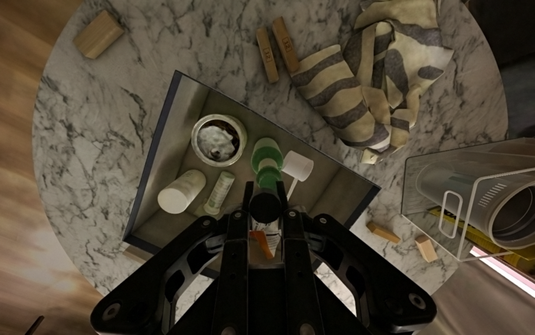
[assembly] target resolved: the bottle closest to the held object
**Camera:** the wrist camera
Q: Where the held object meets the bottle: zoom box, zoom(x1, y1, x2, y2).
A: zoom(210, 150, 310, 250)
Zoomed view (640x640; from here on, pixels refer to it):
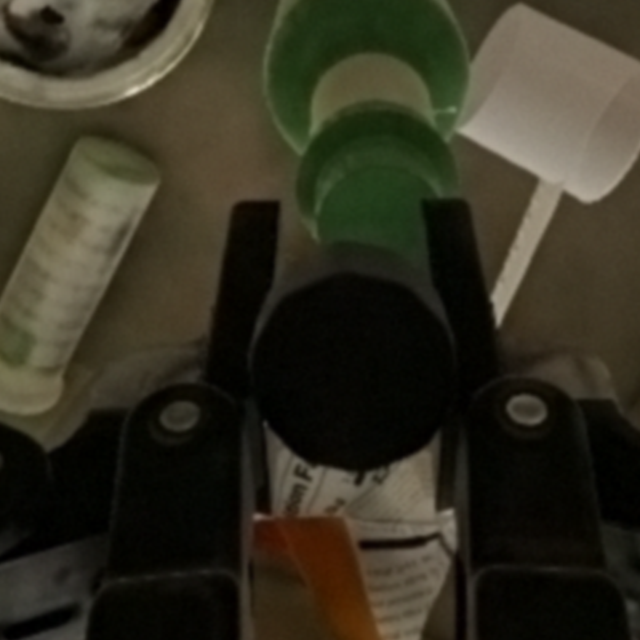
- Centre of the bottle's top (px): [381, 226]
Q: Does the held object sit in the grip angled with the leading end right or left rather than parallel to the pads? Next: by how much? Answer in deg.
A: 1° right
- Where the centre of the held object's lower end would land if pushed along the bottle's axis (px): [350, 208]
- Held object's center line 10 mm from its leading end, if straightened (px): [353, 376]
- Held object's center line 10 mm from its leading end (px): [352, 361]
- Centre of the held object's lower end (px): [352, 330]
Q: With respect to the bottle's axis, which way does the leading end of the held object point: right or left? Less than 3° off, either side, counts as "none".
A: none
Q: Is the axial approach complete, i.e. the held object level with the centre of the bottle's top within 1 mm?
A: No
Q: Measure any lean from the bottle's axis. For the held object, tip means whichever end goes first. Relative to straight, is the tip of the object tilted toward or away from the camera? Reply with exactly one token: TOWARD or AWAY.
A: AWAY
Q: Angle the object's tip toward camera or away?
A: toward
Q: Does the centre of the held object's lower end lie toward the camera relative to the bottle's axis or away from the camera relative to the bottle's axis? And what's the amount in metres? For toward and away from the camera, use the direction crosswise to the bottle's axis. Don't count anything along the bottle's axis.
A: 0.003 m toward
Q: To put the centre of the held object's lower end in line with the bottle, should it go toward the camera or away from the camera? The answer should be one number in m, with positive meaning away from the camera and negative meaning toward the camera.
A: 0.003
